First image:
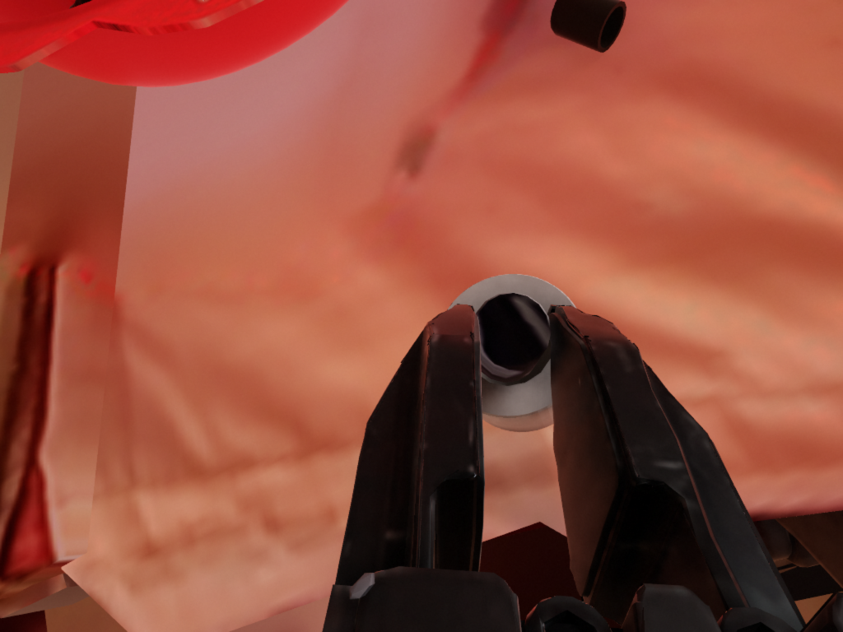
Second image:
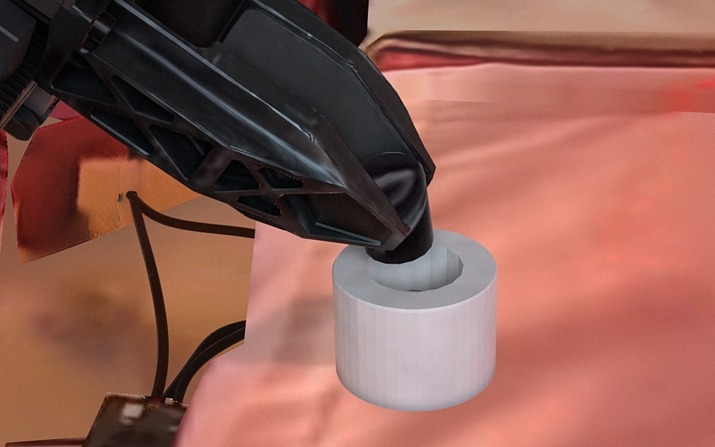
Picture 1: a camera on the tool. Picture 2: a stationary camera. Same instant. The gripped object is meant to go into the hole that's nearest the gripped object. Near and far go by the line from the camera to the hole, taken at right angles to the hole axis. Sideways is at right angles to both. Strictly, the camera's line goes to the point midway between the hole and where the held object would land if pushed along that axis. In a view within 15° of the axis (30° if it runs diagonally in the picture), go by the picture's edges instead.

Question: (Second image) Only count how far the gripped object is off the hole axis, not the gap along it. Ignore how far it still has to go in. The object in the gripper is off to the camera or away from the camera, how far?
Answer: Away from the camera, 1.0 mm.

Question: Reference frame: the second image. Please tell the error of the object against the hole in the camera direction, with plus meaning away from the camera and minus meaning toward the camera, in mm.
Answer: +1.0 mm

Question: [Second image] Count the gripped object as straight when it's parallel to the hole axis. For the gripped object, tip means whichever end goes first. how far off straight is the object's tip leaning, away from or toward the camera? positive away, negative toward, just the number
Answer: +10°

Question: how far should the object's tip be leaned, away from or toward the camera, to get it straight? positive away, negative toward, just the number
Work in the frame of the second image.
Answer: -10°

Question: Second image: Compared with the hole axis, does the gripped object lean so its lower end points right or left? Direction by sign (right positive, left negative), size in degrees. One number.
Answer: 6
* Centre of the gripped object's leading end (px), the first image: (505, 349)
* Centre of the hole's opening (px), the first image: (507, 341)
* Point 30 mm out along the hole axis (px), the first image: (486, 294)
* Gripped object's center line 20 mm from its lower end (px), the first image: (512, 324)
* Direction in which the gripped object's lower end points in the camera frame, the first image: [0.08, 0.29, 0.95]
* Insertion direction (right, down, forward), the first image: [0.28, 0.33, 0.90]
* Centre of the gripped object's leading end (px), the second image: (398, 241)
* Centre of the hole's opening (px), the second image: (414, 266)
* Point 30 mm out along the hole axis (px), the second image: (413, 137)
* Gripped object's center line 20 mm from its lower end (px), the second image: (386, 165)
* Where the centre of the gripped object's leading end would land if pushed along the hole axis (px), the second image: (399, 264)
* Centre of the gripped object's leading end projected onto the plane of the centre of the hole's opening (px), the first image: (508, 355)
